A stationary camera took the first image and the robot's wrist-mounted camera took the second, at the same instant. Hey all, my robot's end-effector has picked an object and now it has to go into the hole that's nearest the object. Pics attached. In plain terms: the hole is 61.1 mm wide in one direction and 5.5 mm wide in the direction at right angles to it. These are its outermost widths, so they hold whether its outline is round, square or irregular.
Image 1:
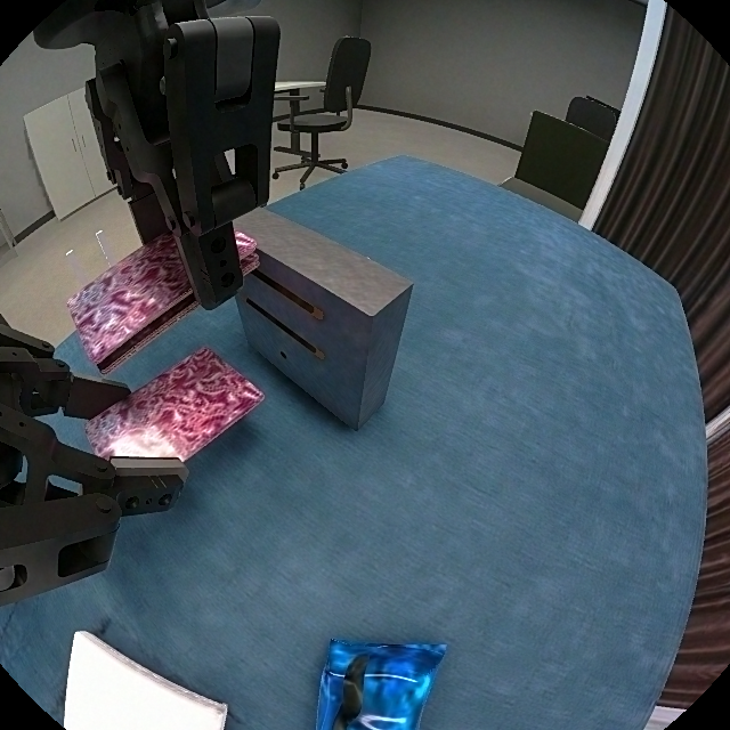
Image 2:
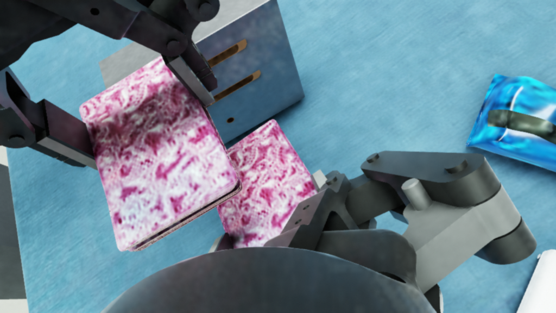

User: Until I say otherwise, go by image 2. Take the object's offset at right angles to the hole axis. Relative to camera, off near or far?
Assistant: Far

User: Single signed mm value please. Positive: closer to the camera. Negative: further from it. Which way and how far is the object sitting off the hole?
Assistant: -9.8

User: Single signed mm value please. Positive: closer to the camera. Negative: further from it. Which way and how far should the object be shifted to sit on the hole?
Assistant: 9.8

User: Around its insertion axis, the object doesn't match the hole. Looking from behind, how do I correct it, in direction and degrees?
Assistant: Clockwise by 5°

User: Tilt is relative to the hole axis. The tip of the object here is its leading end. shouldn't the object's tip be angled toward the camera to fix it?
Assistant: yes
